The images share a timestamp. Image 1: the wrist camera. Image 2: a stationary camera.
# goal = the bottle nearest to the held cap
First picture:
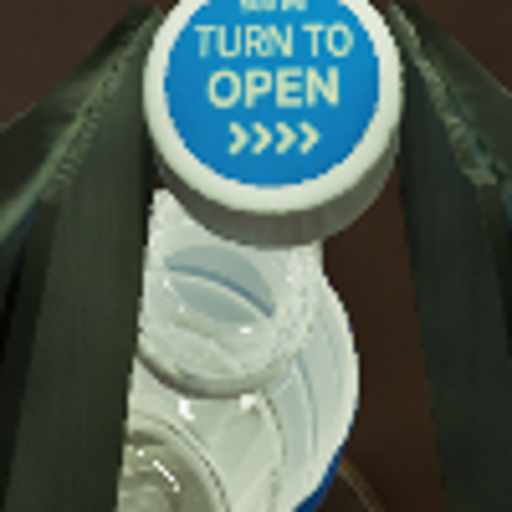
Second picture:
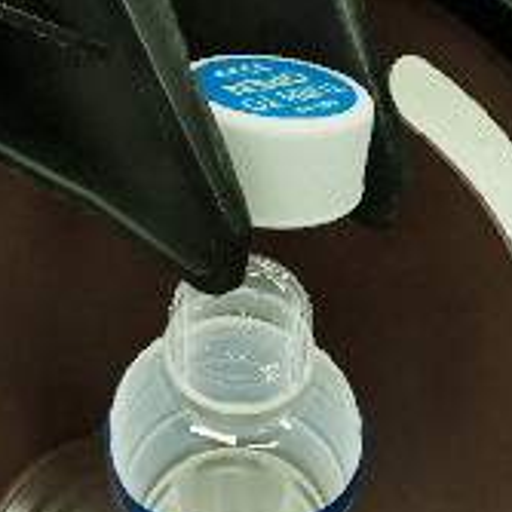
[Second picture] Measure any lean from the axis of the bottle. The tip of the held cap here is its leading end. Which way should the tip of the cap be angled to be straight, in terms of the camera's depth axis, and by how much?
Away from the camera, 17°

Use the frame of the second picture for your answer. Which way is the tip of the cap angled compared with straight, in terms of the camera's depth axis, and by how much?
Toward the camera, 17°

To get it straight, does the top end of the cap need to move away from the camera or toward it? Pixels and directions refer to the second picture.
Toward

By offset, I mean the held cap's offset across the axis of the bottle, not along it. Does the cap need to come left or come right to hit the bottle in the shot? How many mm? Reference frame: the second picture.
Left, 1.5 mm

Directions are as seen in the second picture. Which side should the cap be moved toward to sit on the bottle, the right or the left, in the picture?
left
